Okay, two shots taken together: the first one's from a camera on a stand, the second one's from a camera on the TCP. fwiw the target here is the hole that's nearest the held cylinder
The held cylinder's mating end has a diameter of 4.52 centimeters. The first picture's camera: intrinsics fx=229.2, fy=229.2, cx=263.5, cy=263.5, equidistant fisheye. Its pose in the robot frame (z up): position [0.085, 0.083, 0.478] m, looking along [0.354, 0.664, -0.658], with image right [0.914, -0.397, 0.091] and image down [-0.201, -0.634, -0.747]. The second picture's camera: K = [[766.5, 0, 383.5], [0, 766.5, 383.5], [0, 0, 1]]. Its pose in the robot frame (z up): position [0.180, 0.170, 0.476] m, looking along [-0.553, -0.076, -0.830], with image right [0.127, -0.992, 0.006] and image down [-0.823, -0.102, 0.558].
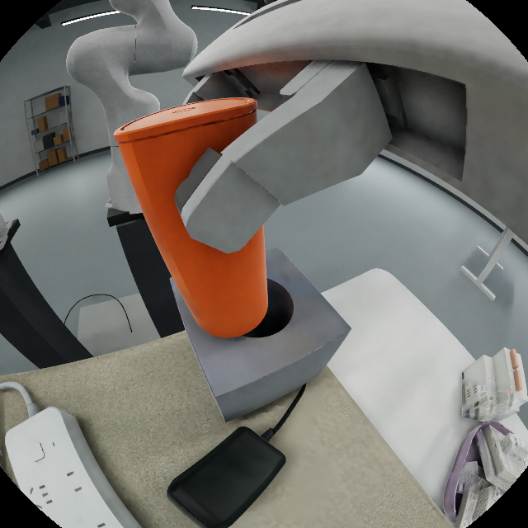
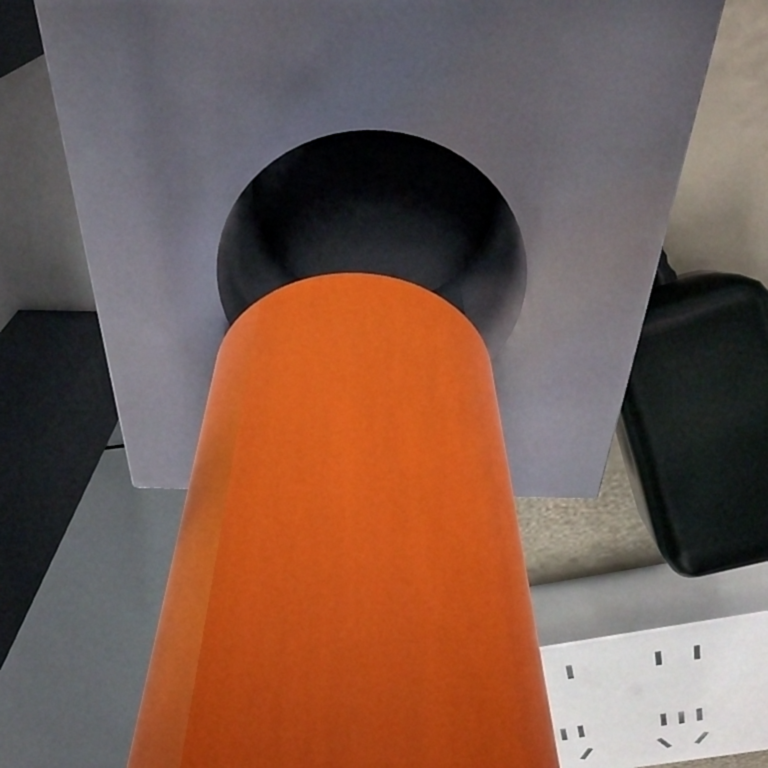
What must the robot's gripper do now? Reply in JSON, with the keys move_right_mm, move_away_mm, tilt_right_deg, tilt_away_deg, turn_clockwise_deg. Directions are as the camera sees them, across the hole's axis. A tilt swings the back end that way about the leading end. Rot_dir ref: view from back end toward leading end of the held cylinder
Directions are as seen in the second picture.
{"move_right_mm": 2.3, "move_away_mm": -15.6, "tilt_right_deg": -1, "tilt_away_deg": -9, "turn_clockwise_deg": 0}
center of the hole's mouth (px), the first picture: (254, 304)
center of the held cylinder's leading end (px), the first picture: (229, 304)
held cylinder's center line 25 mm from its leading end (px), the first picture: (222, 276)
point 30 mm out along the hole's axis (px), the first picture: (258, 268)
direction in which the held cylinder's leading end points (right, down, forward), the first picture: [0.05, 0.69, 0.73]
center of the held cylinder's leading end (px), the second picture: (354, 383)
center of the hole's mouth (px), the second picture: (371, 285)
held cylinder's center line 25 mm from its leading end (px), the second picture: (351, 503)
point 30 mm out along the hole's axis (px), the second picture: (370, 391)
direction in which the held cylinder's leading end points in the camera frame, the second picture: [-0.01, -0.69, 0.73]
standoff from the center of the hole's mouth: 5.0 mm
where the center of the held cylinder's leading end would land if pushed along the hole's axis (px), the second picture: (355, 366)
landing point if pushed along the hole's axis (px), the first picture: (230, 309)

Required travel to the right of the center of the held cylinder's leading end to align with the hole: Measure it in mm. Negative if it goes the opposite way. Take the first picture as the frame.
15.0

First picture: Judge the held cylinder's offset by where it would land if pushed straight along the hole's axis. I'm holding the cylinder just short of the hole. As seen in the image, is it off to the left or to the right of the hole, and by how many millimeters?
To the left, 15.0 mm

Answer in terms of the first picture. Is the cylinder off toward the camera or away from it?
toward

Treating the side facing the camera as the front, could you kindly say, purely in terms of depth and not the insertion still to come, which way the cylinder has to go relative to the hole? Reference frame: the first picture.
Toward the back
